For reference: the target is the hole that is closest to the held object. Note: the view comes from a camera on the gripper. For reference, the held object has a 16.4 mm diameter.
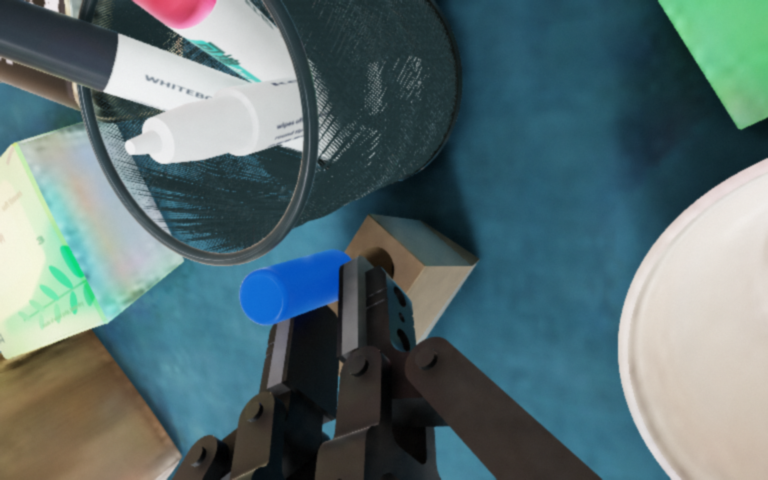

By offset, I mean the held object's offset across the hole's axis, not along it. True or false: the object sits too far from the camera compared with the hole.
False

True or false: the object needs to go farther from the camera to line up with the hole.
True

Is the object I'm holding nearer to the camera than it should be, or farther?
It's nearer than it should be.

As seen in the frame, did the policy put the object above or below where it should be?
Below

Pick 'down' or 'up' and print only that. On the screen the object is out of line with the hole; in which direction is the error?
down

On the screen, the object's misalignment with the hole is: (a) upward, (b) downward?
(b) downward

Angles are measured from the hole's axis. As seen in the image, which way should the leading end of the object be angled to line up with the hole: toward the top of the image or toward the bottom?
bottom

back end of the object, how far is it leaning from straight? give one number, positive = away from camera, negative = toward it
-13°
